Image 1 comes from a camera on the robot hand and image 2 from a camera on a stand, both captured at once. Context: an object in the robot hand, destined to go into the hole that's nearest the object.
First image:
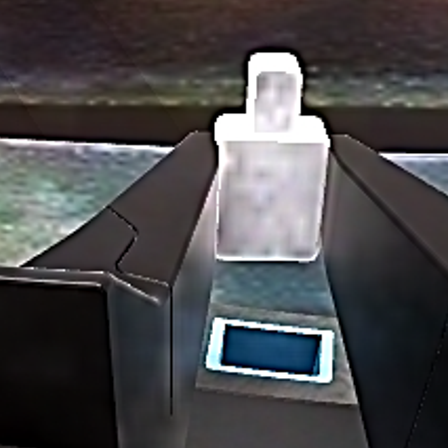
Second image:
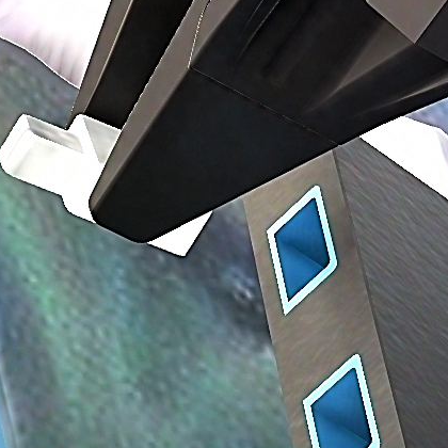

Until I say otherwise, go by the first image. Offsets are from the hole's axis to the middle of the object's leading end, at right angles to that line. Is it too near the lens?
No
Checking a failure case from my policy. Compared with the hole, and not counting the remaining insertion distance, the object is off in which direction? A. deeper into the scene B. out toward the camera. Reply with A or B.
A
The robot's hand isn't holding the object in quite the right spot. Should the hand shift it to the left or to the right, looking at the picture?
It should shift it to the right.
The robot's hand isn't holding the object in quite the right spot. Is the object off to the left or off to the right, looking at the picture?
It's off to the left.
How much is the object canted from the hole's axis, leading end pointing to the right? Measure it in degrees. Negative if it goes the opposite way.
+3
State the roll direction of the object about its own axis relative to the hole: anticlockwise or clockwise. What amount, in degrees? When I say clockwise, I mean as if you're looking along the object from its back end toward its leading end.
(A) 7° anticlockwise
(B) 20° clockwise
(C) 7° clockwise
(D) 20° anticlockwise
A
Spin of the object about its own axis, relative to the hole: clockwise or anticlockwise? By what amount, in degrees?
Anticlockwise, 7°
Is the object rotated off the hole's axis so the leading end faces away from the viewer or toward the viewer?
Toward
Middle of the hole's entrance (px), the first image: (271, 350)
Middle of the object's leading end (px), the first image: (263, 248)
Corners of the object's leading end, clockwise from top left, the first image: (212, 233), (312, 235), (318, 263), (211, 261)
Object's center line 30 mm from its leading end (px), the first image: (275, 73)
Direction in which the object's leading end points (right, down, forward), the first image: [-0.02, 0.95, 0.30]
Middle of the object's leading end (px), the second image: (190, 207)
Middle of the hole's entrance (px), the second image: (301, 248)
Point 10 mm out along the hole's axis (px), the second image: (257, 218)
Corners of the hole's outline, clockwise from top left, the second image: (273, 233), (315, 195), (330, 262), (288, 302)
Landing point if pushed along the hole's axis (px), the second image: (291, 274)
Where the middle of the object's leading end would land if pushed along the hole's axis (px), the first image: (252, 334)
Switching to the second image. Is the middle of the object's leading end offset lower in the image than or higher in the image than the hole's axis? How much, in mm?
Lower, 4.4 mm
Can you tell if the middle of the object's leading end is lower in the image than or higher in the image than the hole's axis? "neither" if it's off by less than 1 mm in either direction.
Lower
